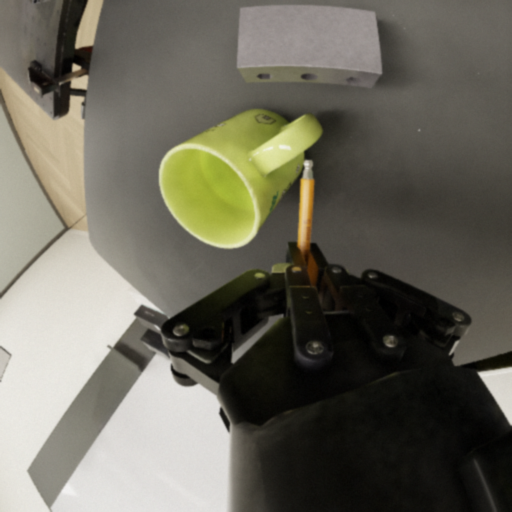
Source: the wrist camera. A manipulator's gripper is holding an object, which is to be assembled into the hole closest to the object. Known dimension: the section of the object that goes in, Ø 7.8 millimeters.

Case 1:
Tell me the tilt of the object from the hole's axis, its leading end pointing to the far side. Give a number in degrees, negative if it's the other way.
-6

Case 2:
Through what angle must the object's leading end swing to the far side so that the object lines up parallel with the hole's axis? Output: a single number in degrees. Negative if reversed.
6

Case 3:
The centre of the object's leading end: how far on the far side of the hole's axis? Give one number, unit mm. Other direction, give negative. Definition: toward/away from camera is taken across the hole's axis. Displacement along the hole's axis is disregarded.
1.5
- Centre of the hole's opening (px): (309, 76)
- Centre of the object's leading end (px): (308, 159)
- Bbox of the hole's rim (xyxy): [300, 73, 318, 80]
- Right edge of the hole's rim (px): (318, 77)
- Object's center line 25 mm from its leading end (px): (306, 202)
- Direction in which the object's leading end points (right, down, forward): [0.00, -0.93, -0.37]
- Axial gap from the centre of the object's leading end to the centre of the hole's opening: 51.1 mm
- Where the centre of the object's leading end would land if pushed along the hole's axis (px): (309, 77)
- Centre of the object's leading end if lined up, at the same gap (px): (308, 159)
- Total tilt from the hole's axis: 6 deg
